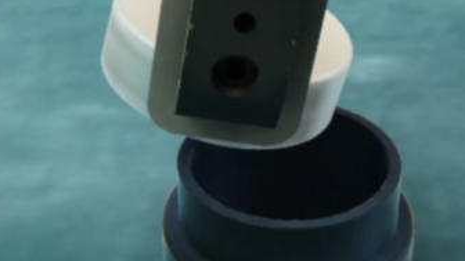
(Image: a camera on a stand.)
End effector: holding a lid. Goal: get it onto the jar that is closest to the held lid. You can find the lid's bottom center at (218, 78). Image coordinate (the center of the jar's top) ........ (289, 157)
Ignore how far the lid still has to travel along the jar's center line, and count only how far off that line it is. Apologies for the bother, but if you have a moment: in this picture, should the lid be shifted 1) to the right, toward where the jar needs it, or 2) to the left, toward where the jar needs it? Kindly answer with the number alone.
1

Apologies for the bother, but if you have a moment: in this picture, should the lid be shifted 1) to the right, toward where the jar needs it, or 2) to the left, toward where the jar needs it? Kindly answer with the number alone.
1

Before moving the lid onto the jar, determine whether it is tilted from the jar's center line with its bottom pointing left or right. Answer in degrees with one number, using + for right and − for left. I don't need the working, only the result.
-14

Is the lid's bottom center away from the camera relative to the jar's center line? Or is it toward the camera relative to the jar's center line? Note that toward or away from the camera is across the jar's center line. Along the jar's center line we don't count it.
away

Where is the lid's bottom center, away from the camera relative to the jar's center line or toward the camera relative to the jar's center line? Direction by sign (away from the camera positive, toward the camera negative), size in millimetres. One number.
12.8
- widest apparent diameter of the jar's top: 225 px
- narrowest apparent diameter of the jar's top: 129 px
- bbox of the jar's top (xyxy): [176, 99, 401, 227]
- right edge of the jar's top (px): (402, 157)
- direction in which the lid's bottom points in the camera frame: [-0.25, 0.86, 0.44]
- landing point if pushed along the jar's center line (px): (219, 114)
